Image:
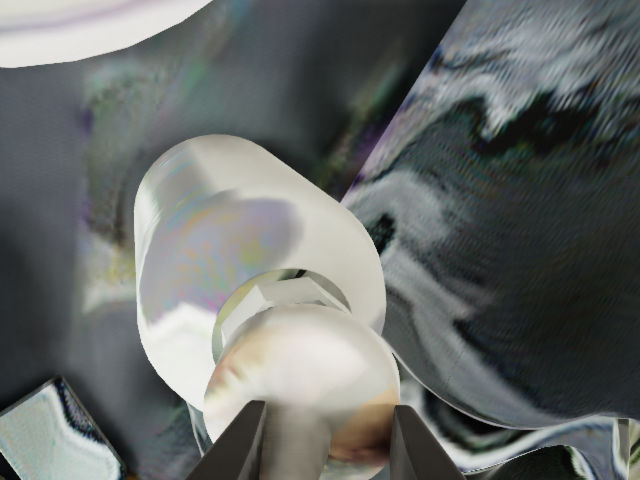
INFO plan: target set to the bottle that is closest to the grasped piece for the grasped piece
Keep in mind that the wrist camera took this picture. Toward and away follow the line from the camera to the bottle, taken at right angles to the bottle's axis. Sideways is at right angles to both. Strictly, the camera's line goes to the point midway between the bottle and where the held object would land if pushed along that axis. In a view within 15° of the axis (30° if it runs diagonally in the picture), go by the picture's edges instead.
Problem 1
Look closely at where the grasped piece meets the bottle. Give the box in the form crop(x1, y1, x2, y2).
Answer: crop(150, 160, 470, 480)
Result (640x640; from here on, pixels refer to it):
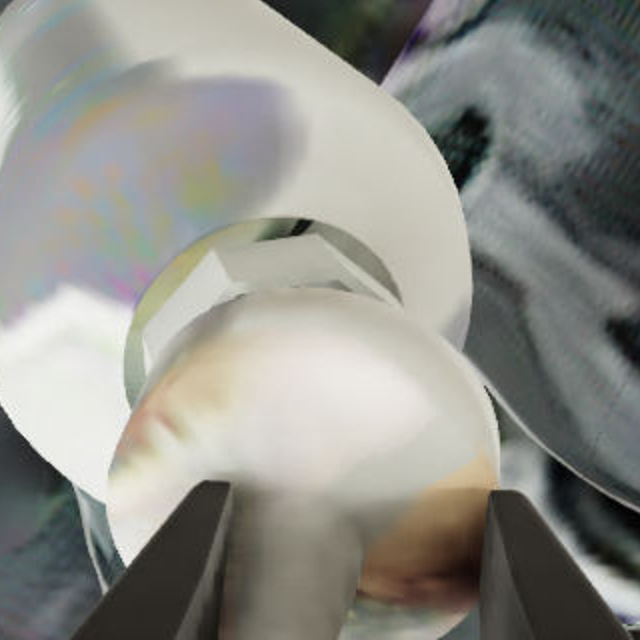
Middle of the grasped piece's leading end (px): (317, 437)
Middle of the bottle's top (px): (294, 398)
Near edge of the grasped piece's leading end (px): (241, 291)
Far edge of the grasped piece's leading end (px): (386, 568)
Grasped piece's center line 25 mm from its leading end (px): (278, 626)
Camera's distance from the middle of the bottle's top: 13.3 cm
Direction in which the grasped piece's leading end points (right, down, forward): [0.12, -0.43, 0.90]
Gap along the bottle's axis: 8.7 mm
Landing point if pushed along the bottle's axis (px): (295, 397)
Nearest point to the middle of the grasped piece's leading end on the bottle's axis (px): (316, 439)
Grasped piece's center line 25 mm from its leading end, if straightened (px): (401, 588)
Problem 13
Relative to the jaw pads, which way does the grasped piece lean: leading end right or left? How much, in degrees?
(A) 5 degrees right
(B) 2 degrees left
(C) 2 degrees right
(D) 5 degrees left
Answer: A
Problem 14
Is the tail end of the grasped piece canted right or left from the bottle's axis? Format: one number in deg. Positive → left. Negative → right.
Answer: 25
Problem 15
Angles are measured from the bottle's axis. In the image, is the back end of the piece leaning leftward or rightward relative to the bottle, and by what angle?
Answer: Leftward, 25°
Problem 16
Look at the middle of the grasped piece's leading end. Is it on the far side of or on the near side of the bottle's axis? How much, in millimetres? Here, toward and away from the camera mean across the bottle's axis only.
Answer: Near side, 0.1 mm
